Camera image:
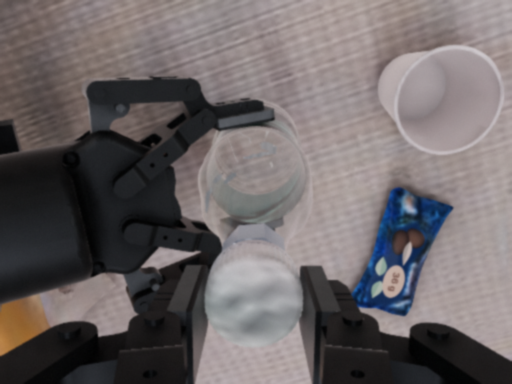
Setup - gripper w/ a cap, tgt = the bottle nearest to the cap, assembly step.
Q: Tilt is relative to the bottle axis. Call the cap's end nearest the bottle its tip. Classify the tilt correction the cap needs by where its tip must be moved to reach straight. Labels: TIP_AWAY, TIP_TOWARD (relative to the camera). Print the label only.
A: TIP_TOWARD
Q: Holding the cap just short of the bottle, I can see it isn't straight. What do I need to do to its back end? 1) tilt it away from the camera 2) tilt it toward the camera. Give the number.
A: 1
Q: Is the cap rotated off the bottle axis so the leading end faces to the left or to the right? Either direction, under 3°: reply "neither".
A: neither
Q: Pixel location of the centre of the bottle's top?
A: (253, 267)
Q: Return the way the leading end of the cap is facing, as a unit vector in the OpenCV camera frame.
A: [0.00, -0.19, 0.98]
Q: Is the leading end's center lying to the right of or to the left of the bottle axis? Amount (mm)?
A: 0.2 mm right
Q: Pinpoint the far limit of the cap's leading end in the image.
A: (252, 324)
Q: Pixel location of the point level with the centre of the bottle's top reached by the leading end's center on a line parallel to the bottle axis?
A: (254, 262)
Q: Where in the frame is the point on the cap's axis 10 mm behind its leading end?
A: (253, 294)
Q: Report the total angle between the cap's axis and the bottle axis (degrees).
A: 8
